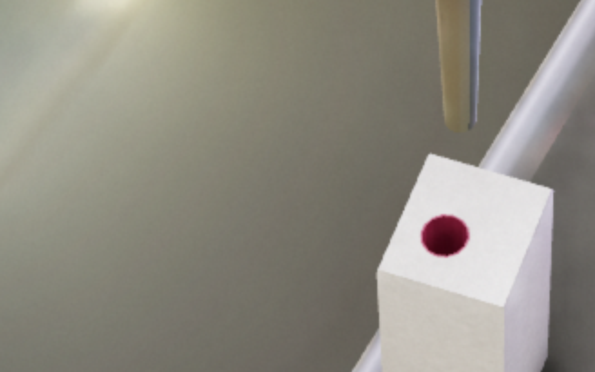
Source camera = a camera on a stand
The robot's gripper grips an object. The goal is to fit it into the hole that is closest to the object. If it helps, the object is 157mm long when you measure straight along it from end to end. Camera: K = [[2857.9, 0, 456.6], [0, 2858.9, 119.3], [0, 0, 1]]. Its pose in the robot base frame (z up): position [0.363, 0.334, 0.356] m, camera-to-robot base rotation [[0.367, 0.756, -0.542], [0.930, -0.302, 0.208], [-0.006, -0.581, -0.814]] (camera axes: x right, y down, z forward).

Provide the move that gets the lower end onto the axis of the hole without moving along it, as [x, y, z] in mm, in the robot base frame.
[-6.4, 0.2, 0.0]
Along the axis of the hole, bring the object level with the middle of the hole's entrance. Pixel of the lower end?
(461, 274)
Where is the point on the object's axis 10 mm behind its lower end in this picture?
(459, 74)
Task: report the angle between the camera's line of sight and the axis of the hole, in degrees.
33
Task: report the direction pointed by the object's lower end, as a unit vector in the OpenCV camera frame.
[0.01, 0.58, 0.81]
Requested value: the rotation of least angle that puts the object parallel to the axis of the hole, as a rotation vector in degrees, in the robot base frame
[0, 0, 0]
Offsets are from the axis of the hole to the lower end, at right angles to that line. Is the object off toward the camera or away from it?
toward
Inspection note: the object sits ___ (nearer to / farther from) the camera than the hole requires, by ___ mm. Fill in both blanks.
Nearer to, 6 mm
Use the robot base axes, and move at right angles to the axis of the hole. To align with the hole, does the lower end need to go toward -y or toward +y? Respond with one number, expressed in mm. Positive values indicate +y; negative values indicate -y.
0
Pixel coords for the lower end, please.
(460, 124)
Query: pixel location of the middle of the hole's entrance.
(445, 235)
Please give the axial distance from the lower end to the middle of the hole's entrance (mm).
34
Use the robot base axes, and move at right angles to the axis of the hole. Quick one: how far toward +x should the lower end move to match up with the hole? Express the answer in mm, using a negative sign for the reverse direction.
-6
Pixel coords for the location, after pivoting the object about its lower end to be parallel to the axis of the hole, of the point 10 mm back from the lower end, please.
(460, 74)
